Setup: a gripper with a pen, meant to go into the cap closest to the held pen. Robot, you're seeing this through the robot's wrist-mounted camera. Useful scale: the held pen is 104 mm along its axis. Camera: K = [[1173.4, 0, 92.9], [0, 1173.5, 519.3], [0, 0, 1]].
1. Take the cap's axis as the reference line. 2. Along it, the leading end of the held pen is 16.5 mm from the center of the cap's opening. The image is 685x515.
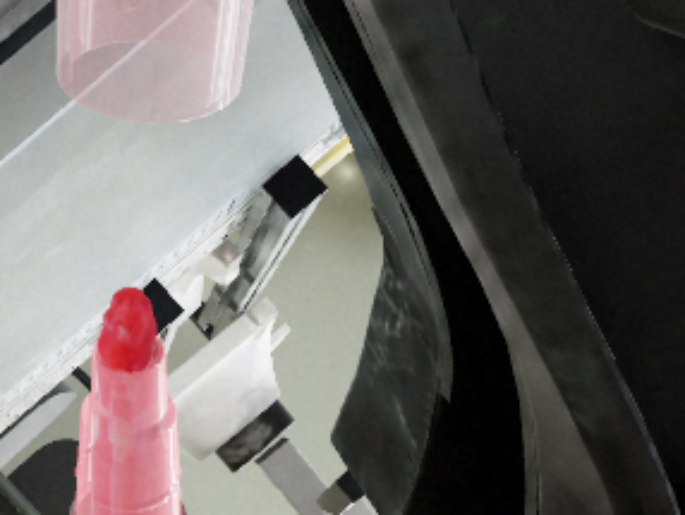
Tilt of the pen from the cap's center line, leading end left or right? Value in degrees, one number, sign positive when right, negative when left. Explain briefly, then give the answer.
Leading end at [130, 289]
20 mm back along its center line: [129, 471]
If it were straight, that would be at [116, 472]
The difference has a component of 12.8 px right
At about 11.09 px/mm, that's 12.8 / 11.09 = 1.2 mm
Its tail end leans asin(1.2 / 20) = 3° that way, so its leading end points left
So: -3

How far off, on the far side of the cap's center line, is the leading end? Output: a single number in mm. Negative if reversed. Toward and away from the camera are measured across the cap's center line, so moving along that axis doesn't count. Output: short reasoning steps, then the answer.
Leading end at [130, 289], cap at [148, 77]
Gap along the axis ≈ 16.5 mm
Pushed straight in, it lands at [146, 88]
Its miss has a component of 10.9 px towards the camera
Scale that way ≈ 7.06 px/mm
Offset = 10.9 / 7.06 = 1.5 mm
So: -1.5

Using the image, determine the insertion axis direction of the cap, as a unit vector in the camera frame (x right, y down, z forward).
[0.04, -0.68, -0.73]

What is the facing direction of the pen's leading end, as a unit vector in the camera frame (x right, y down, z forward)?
[-0.02, -0.68, -0.74]

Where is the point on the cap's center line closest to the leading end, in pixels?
[133, 278]
